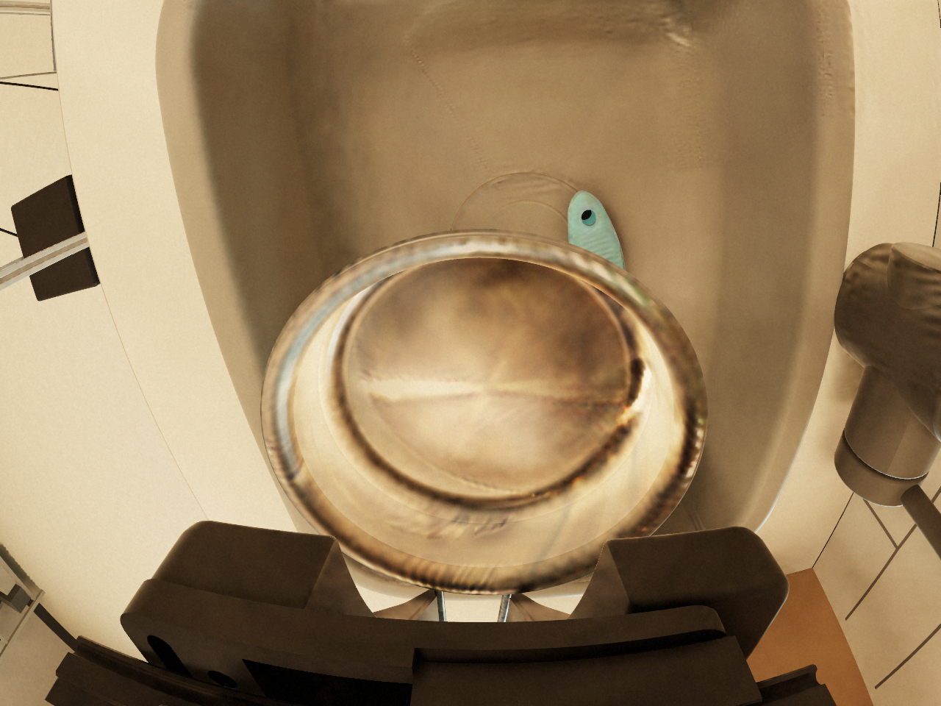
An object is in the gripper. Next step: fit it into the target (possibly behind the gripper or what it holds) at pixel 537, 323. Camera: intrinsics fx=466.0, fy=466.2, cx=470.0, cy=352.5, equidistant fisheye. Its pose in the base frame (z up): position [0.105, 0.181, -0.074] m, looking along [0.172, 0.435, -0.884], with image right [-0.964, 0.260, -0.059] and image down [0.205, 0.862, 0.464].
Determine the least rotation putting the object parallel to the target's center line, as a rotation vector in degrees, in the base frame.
[-1, -1, 0]

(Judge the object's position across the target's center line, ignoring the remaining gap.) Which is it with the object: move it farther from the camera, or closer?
Move it closer to the camera, 19 mm.

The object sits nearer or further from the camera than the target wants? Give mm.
Further, 19 mm.

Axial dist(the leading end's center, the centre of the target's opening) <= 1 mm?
yes

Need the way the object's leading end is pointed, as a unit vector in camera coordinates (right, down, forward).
[0.07, -0.46, 0.89]

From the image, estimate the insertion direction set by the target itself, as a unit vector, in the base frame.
[0.00, 0.00, -1.00]

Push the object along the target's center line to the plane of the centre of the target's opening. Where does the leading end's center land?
[484, 390]

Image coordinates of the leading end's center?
[484, 391]

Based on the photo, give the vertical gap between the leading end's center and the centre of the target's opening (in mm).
1 mm

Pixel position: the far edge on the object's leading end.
[491, 502]

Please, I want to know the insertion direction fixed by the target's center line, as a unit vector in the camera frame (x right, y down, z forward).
[0.06, -0.46, 0.88]

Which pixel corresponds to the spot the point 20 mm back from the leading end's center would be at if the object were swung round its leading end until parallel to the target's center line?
[481, 437]

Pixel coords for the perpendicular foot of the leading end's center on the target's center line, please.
[538, 324]
